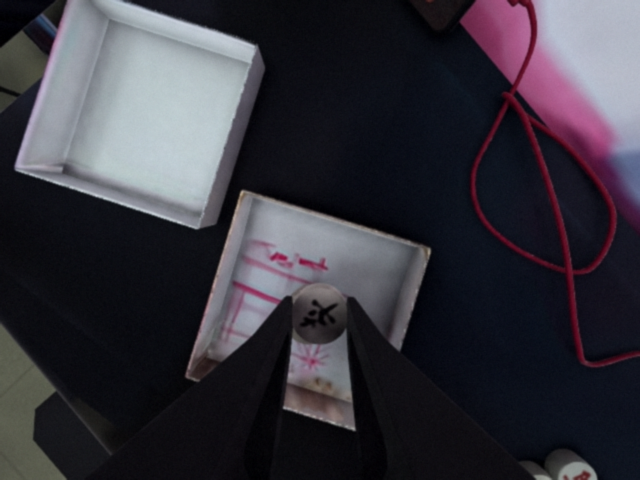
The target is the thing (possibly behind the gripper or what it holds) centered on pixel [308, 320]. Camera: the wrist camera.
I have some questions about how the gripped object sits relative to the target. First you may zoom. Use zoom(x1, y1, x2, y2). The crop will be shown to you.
zoom(250, 240, 380, 370)
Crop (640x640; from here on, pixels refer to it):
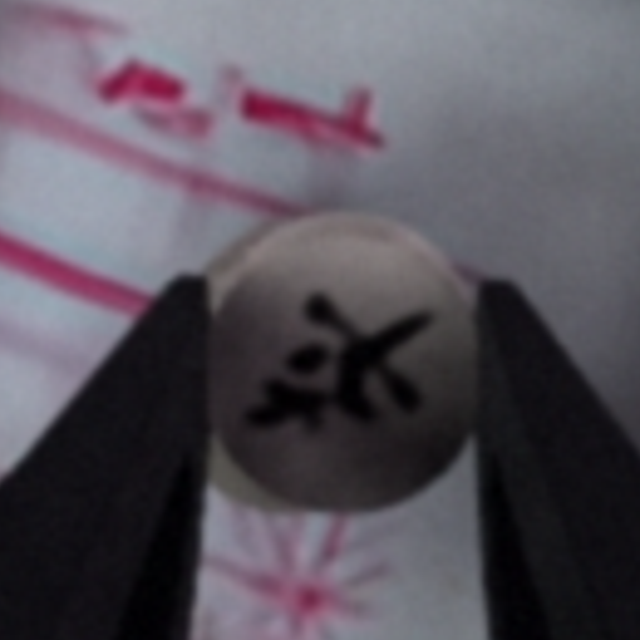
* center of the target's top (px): x=288, y=394
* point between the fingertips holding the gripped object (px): x=343, y=325
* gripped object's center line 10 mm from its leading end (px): x=343, y=374
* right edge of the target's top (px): x=413, y=408
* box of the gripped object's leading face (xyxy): [214, 210, 476, 470]
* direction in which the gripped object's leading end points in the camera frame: [0.01, -0.02, 1.00]
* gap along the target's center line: 6.1 mm
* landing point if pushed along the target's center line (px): x=345, y=323

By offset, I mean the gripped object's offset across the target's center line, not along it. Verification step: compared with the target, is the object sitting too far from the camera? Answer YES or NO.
NO

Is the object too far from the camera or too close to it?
Too close to the camera, by 8.2 mm.
